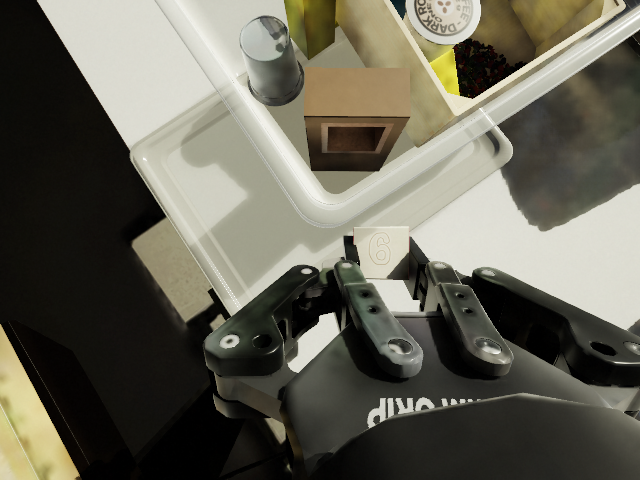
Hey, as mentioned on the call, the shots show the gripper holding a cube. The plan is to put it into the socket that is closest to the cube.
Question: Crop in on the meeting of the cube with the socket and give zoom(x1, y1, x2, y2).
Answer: zoom(260, 80, 490, 310)
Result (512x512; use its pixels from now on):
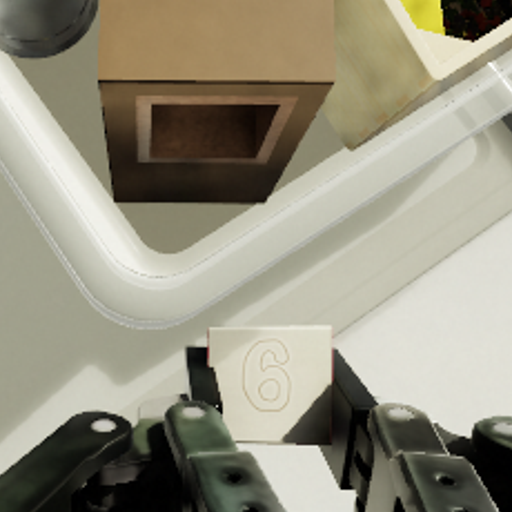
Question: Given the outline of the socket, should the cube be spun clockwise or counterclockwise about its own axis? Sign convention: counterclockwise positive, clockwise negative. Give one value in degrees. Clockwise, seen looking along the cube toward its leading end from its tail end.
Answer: -9.0
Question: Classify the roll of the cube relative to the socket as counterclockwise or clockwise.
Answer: counterclockwise
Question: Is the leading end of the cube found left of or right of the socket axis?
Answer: right
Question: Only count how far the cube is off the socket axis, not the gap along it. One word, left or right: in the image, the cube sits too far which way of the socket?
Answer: right
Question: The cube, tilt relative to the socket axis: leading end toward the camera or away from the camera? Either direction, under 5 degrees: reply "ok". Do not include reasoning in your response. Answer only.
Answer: ok
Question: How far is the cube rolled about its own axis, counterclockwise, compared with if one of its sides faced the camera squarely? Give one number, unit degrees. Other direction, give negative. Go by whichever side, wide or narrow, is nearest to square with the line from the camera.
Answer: -2.5
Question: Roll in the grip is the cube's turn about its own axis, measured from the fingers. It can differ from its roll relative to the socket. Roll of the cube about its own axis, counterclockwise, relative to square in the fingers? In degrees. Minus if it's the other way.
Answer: 8.7
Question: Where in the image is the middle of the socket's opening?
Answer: (208, 133)
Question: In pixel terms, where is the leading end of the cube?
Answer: (266, 333)
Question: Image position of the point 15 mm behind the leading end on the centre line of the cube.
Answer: (266, 387)
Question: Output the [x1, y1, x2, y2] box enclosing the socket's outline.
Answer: [149, 103, 280, 158]
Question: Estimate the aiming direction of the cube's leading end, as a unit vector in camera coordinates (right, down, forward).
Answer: [0.02, -1.00, 0.09]
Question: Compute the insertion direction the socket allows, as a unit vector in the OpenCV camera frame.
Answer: [0.02, -0.99, 0.10]
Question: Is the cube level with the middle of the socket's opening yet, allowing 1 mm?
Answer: no
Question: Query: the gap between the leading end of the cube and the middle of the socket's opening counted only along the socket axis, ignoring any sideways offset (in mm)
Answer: 59 mm
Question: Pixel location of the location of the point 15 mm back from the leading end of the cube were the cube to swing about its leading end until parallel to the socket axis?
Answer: (266, 387)
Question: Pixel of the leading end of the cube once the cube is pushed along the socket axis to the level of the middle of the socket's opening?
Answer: (265, 128)
